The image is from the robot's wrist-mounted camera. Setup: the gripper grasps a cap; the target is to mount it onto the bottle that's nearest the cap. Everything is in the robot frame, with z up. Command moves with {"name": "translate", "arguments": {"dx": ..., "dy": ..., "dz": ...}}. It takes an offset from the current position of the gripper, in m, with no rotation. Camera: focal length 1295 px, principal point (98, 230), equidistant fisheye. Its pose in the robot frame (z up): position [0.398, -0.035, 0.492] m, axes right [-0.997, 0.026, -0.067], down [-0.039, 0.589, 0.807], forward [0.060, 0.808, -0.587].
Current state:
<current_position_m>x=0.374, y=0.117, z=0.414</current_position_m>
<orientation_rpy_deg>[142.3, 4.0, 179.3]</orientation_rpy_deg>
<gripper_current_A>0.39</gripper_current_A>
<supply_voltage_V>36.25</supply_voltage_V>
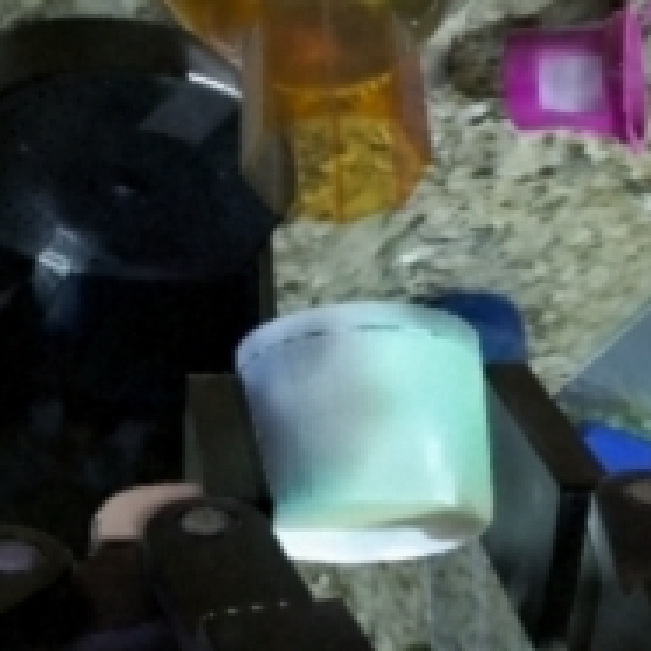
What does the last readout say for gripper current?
0.39 A
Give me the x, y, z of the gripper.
x=0.374, y=0.117, z=0.414
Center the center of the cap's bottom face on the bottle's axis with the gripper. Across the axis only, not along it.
{"name": "translate", "arguments": {"dx": 0.002, "dy": -0.004, "dz": 0.000}}
